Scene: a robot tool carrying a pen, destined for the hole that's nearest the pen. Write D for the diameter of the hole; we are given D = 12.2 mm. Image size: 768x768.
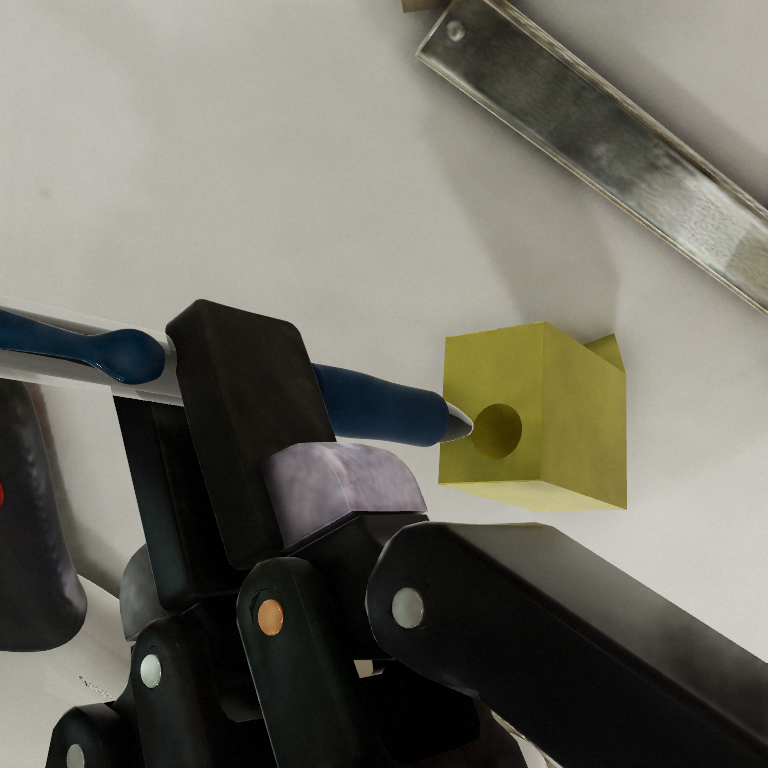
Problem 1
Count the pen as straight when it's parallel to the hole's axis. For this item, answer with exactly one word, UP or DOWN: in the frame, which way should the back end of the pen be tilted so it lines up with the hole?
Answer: UP
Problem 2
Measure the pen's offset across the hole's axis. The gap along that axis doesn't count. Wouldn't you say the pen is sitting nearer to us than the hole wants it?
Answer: No
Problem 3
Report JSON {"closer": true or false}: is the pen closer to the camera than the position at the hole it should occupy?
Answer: {"closer": false}
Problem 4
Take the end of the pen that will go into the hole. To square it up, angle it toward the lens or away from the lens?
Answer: Toward the lens
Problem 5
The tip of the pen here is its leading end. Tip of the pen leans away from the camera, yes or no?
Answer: Yes
